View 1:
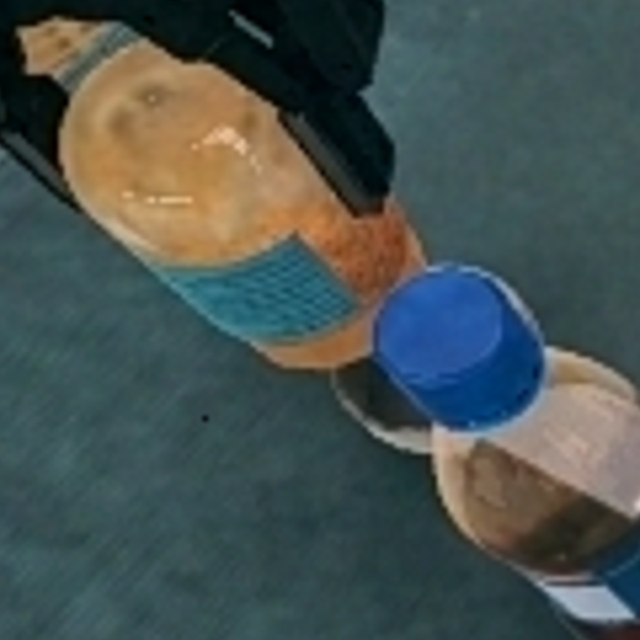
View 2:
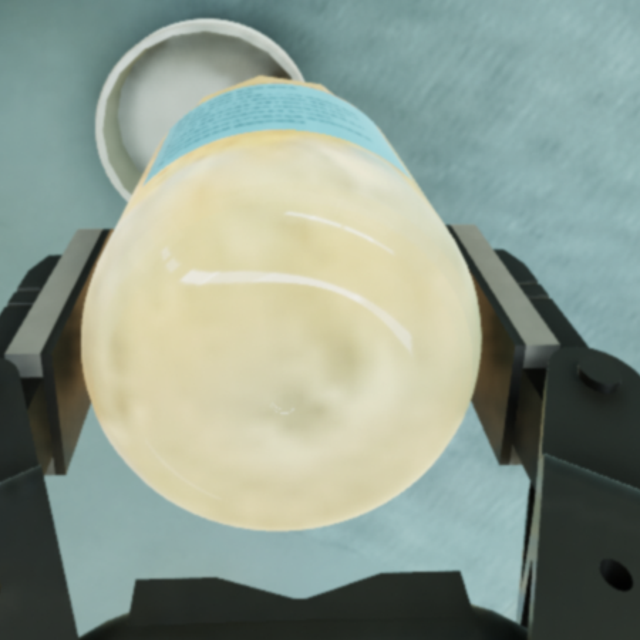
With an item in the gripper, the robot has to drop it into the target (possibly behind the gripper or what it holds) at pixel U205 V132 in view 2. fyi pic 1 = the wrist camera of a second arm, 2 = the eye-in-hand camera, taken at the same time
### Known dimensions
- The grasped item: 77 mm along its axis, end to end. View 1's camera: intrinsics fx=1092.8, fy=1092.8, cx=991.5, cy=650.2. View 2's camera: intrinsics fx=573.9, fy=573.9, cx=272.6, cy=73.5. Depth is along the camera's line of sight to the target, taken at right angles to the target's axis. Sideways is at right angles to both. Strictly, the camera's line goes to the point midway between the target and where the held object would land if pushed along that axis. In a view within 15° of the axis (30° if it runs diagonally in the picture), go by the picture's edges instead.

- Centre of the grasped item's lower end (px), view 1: [332, 287]
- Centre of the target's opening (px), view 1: [430, 347]
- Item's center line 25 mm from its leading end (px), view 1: [284, 236]
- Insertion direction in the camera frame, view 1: [0.02, 0.31, 0.95]
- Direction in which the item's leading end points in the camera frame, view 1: [0.02, 0.32, 0.95]
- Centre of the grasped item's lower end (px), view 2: [273, 186]
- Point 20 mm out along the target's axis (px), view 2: [198, 154]
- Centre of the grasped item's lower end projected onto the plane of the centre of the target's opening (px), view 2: [271, 156]
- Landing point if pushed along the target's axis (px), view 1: [373, 331]
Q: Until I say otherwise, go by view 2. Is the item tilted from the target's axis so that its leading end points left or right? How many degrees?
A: 0°
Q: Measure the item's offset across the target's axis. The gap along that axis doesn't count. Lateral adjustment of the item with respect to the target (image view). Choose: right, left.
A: Left
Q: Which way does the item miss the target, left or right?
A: right
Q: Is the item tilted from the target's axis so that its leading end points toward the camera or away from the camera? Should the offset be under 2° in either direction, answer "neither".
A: neither
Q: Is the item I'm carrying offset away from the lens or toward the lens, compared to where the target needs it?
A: It's offset away from the lens.
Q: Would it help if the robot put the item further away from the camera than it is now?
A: No
